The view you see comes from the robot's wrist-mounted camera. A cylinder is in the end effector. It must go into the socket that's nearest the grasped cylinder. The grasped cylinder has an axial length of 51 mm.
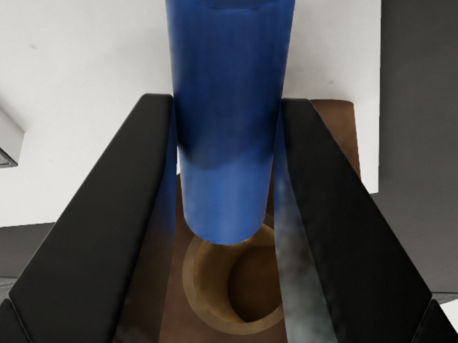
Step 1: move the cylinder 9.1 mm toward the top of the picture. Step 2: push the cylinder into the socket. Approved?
Not yet. That move goes the wrong way. Swing the cylinder's tail end 14 degrees to the left and 19 degrees toward the bottom of the picture, pivoting on its leading end. Shift the cylinder 9.1 mm toward the bottom of the picture. Then push it straight in.
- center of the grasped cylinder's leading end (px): [224, 212]
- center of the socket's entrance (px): [241, 270]
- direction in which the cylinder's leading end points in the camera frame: [-0.08, 0.52, 0.85]
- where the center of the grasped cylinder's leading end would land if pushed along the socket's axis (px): [240, 226]
